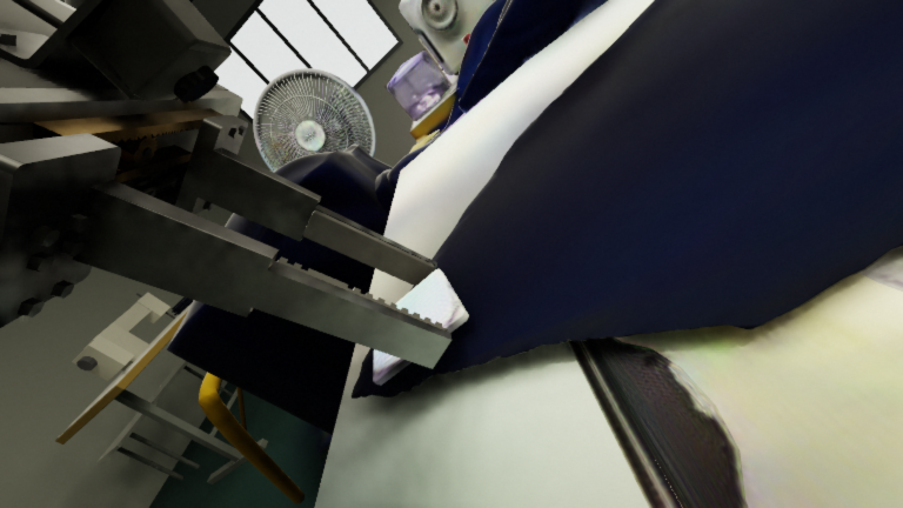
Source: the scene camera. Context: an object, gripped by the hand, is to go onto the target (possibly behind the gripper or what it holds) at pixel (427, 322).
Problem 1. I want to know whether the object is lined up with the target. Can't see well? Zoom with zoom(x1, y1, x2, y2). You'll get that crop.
zoom(320, 190, 580, 450)
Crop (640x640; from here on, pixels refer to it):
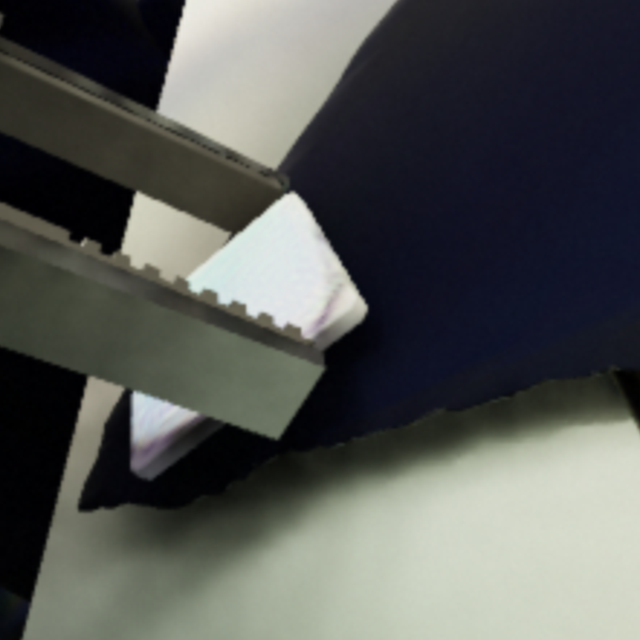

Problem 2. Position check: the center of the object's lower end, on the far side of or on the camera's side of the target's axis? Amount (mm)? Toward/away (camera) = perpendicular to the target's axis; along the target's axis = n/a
0.3 mm to the far side

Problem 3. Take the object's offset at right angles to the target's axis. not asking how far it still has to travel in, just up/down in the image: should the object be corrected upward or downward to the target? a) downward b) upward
b

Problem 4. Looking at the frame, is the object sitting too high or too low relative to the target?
Too low

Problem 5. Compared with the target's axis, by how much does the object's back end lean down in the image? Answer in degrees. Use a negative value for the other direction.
0
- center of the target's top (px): (264, 324)
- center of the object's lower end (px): (241, 324)
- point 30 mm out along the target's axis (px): (127, 202)
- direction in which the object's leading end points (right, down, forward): [0.64, 0.66, 0.39]
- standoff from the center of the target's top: 3.0 mm
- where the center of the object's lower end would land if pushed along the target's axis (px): (253, 335)
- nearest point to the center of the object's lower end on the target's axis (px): (251, 313)
